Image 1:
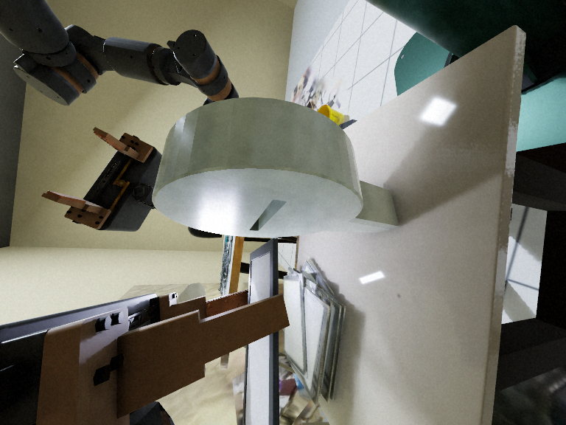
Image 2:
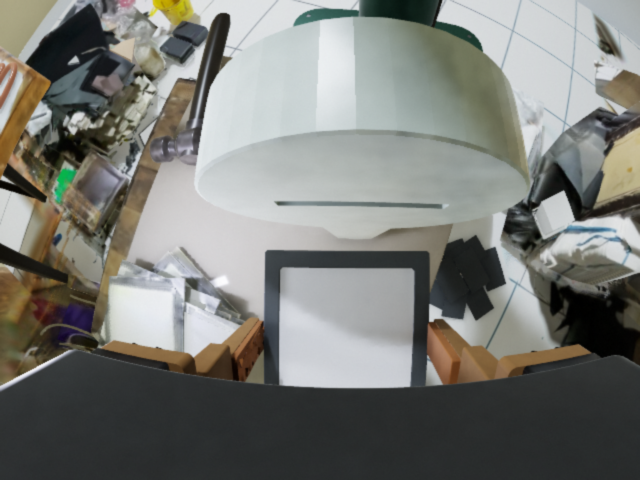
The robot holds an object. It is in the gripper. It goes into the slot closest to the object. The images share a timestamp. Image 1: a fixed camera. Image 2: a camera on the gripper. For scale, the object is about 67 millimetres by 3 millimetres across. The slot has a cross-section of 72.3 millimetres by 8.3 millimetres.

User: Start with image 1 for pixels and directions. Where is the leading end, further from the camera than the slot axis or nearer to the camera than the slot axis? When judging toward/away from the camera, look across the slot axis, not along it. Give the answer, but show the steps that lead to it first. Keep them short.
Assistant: Image 1: leading end at (260, 247), slot at (263, 219)
Image 2: leading end at (347, 250), slot at (362, 204)
Let g be the gap along the axis, d the offset away from image 1's camera, and s the offset to the right in image 1
s ≈ -1.5 mm
In image 1 it looks 20.1 mm out along the axis: 0.96 g + 0.3 d = 20.1
In image 2 it looks -5.7 mm across the axis (right is positive): -0.98 d + 0.19 s = -5.7
Solving: g = 19.2 mm, d = 5.5 mm
=> further

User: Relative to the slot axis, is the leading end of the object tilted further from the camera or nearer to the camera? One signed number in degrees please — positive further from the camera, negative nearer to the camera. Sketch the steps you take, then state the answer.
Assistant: If it were straight, the object would be seen about 82° from end-on
It's seen about 81° from end-on
Its rear end leans 82 - 81 = 1° nearer to the camera, so its leading end points further from the camera
=> 1
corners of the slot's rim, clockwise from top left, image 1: (272, 199), (287, 201), (258, 230), (249, 230)
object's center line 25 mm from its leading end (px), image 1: (260, 285)
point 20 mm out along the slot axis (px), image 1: (263, 247)
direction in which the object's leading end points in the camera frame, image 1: [-0.02, -0.94, 0.34]
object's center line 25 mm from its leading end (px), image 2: (346, 313)
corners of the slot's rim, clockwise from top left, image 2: (273, 201), (449, 204), (443, 208), (277, 205)
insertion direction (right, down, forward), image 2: [0.03, -0.99, 0.12]
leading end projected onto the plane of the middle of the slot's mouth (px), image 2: (348, 203)
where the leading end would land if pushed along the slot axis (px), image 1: (261, 221)
